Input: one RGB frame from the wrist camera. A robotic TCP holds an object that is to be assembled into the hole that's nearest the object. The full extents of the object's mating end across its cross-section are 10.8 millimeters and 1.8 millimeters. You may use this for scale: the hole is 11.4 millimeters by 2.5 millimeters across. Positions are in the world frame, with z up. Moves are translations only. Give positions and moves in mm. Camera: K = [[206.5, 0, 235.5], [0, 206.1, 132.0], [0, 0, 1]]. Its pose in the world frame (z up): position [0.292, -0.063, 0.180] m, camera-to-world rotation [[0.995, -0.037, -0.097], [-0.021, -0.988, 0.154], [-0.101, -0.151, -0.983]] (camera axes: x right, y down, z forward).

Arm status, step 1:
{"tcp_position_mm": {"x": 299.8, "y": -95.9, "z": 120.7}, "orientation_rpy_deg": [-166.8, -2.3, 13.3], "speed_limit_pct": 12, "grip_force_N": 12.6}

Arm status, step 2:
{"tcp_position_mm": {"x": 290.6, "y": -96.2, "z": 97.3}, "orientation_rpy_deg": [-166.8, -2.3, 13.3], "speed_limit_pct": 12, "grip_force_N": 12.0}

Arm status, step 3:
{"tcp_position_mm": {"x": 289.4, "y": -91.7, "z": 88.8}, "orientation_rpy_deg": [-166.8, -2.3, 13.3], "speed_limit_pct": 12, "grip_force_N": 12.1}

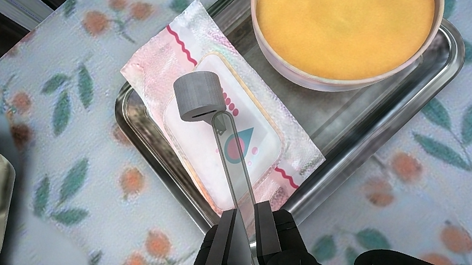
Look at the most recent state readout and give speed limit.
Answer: 12%

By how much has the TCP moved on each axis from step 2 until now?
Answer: {"x": -1.2, "y": 4.5, "z": -8.5}
